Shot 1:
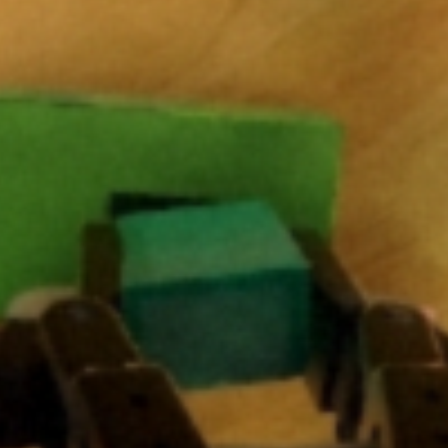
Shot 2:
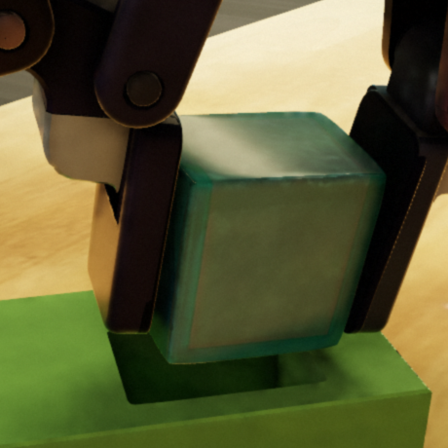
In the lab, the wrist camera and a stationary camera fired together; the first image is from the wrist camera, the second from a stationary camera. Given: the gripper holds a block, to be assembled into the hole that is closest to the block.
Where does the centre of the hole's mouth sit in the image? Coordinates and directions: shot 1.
(179, 255)
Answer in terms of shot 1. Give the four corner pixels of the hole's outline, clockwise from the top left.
(104, 190), (264, 203), (251, 318), (96, 305)
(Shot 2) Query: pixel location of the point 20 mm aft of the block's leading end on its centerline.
(248, 220)
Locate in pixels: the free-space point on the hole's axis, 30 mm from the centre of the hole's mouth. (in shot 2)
(213, 199)
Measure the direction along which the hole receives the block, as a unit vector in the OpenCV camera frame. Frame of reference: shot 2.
[0.03, 0.85, 0.52]
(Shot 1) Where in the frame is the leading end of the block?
(194, 259)
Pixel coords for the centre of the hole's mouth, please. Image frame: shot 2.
(211, 355)
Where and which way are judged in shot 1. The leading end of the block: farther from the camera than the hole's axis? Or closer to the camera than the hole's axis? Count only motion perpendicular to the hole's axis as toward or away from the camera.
closer
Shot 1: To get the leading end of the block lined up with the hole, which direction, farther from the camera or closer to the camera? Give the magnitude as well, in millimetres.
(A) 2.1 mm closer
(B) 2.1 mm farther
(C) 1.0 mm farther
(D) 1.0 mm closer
C
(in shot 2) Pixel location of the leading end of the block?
(227, 317)
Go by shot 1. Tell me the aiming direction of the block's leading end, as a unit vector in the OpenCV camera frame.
[0.02, -0.28, 0.96]
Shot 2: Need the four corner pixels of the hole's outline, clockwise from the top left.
(105, 331), (281, 310), (329, 381), (129, 406)
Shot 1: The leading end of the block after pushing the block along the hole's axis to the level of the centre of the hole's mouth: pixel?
(194, 251)
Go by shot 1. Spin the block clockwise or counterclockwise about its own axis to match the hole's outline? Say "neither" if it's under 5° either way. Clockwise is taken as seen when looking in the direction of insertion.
clockwise
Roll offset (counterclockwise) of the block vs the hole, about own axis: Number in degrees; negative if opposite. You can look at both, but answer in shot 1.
9
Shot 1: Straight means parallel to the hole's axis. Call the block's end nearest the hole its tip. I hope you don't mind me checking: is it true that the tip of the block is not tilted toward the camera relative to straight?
No
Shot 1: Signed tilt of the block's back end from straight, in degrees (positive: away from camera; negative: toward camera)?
+9°
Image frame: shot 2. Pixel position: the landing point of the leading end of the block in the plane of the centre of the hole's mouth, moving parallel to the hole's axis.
(226, 349)
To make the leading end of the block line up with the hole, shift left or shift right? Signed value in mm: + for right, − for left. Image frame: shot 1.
-3.3
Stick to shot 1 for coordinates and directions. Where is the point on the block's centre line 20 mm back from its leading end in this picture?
(206, 302)
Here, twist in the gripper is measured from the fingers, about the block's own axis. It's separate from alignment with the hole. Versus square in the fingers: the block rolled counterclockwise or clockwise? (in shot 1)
counterclockwise
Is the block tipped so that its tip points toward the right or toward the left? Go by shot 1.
Its tip points toward the left.
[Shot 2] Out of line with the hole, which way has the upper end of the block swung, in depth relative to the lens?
Toward the lens
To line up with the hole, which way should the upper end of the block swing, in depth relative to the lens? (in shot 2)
Away from the lens
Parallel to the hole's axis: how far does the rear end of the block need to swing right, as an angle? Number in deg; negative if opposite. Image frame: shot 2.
-9
